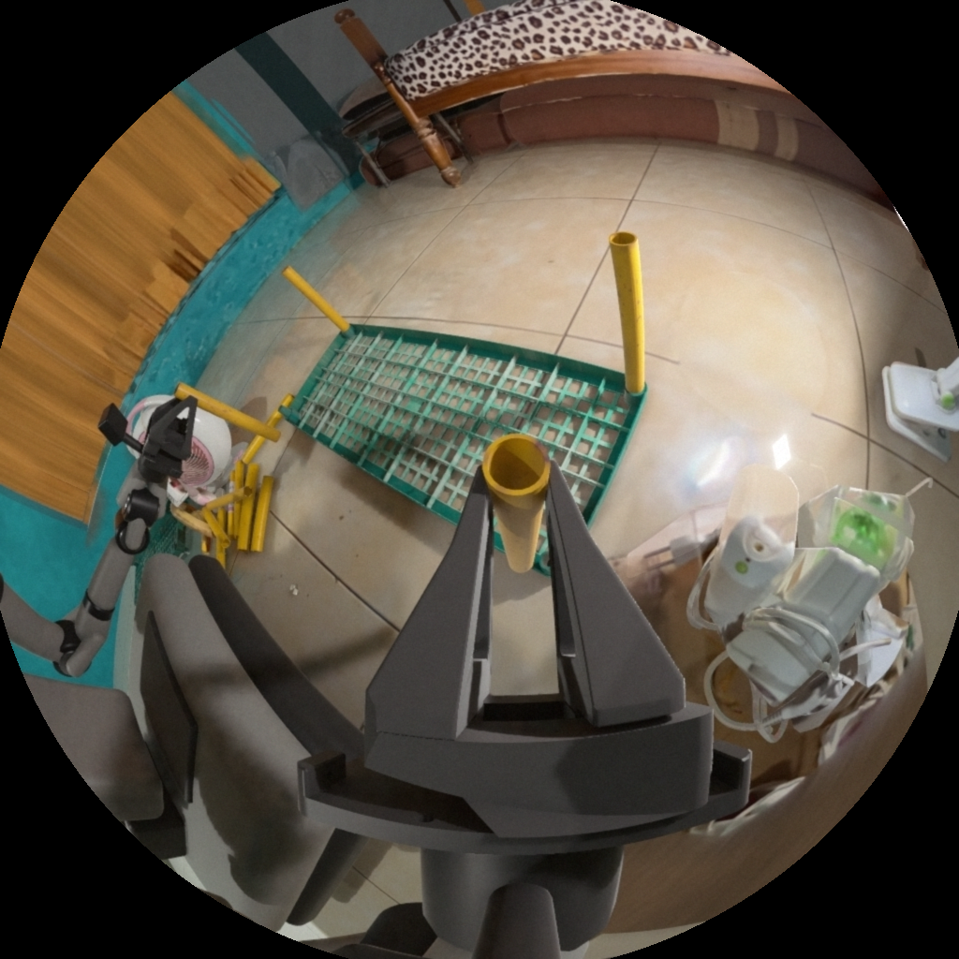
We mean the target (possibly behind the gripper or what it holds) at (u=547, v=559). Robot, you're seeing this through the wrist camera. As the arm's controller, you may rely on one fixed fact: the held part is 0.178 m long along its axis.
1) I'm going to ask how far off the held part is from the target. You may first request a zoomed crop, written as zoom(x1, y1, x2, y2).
zoom(460, 520, 560, 620)
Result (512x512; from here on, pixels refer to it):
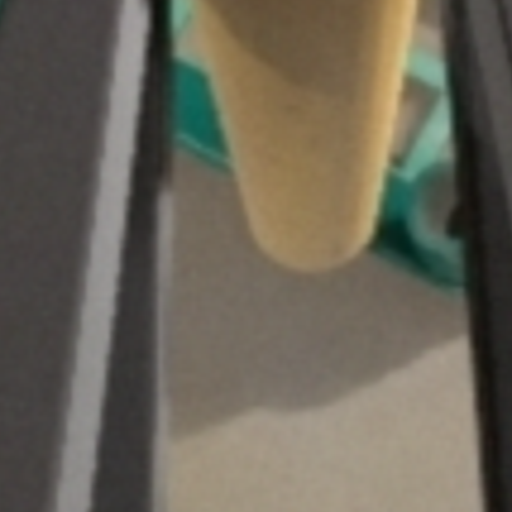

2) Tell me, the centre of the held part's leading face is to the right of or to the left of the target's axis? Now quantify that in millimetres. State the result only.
Left, 16 mm

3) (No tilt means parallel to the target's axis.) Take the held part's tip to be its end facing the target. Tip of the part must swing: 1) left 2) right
2

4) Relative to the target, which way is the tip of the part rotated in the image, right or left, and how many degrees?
Left, 15.5 degrees

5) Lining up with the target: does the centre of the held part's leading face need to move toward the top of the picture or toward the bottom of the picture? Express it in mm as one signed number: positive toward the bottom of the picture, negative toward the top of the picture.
-3

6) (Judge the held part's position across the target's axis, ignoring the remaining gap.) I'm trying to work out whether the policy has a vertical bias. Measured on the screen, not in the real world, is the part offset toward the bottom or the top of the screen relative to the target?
Bottom

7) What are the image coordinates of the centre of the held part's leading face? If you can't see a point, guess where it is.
[312, 209]

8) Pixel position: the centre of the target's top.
[449, 205]

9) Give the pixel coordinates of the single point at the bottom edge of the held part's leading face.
[313, 272]

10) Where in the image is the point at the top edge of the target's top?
[446, 158]

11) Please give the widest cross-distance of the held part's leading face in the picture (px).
128 px

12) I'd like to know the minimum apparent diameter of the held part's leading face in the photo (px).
125 px

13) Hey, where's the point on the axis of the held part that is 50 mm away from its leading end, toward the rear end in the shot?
[309, 147]

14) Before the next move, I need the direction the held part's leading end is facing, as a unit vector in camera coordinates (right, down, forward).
[0.12, 0.38, 0.92]

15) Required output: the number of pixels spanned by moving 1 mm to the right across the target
5.9

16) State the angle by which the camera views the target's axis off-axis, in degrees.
13.5°

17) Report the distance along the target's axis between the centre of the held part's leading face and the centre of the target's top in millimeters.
Can't tell exactly when looking along the axis: probably 7 to 37 mm. A side view would settle it.

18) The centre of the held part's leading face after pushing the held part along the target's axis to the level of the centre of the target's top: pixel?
[355, 228]

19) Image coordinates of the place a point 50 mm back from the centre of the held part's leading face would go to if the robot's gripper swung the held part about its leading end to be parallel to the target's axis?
[204, 161]

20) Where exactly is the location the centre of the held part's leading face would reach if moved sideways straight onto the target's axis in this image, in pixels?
[413, 184]

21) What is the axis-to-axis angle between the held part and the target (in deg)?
15.6°
